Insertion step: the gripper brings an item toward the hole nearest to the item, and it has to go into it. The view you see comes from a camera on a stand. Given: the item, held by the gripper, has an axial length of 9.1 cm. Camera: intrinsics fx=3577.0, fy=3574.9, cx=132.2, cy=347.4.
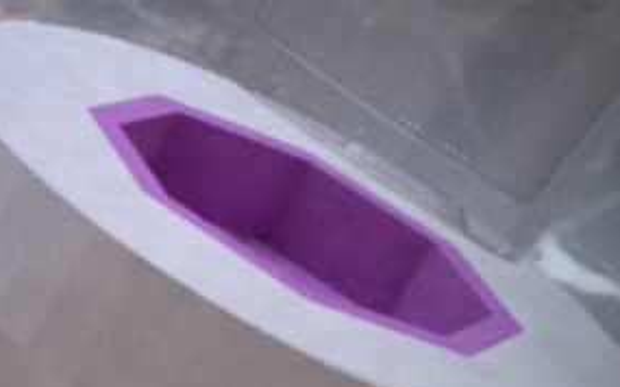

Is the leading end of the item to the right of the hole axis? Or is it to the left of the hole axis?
right

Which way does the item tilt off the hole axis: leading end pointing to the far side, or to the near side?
near side

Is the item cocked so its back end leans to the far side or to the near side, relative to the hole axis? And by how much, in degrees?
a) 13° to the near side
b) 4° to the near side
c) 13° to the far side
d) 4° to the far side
c

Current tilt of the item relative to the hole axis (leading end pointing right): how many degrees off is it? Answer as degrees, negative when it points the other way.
-5

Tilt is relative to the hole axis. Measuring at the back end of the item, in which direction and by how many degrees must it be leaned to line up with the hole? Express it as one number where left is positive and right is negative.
+5°

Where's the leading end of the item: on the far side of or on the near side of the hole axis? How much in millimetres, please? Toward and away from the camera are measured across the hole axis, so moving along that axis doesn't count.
3 mm to the far side

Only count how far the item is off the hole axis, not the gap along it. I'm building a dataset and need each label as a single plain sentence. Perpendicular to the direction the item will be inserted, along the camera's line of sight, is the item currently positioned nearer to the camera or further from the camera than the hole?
It is positioned further from the camera.
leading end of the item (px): (354, 160)
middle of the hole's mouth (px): (307, 220)
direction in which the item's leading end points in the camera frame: [-0.55, 0.83, 0.10]
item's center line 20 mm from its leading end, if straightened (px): (411, 59)
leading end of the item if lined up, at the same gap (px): (342, 158)
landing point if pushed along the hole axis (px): (320, 221)
